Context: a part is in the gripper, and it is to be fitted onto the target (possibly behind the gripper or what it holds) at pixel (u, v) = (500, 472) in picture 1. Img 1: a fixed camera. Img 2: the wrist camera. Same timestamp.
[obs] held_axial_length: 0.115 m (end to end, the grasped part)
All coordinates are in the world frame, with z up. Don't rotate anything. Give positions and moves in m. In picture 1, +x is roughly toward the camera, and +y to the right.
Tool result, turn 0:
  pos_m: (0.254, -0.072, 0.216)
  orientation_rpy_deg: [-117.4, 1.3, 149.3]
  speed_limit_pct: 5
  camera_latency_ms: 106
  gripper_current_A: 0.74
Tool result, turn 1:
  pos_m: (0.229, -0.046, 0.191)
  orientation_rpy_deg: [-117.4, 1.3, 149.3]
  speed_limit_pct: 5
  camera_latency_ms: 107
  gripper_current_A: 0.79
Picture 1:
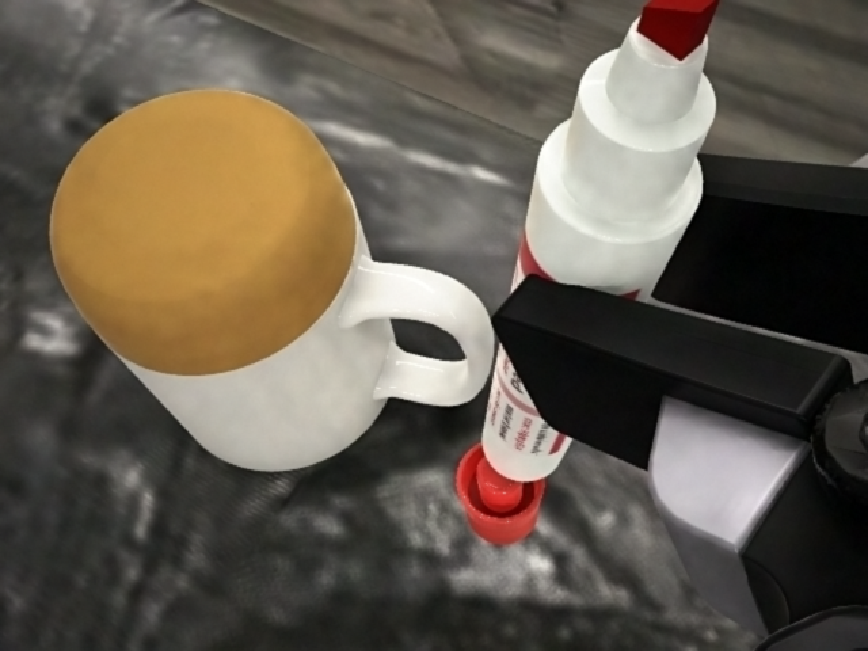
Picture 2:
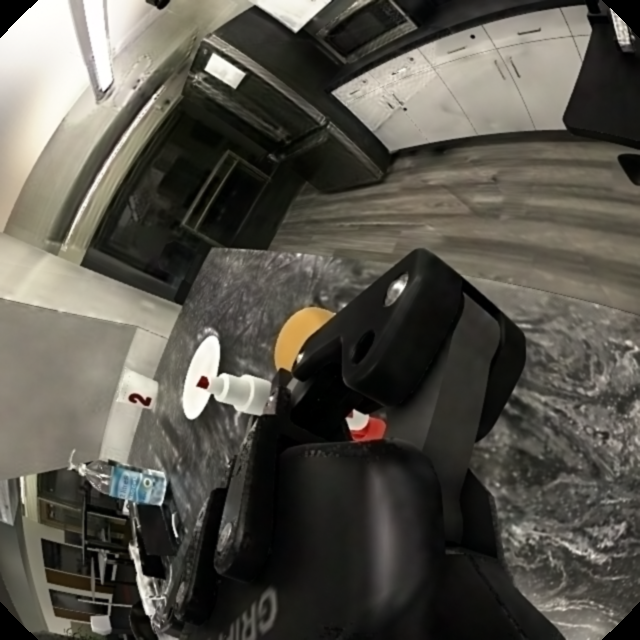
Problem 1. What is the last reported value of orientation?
[-117.4, 1.3, 149.3]
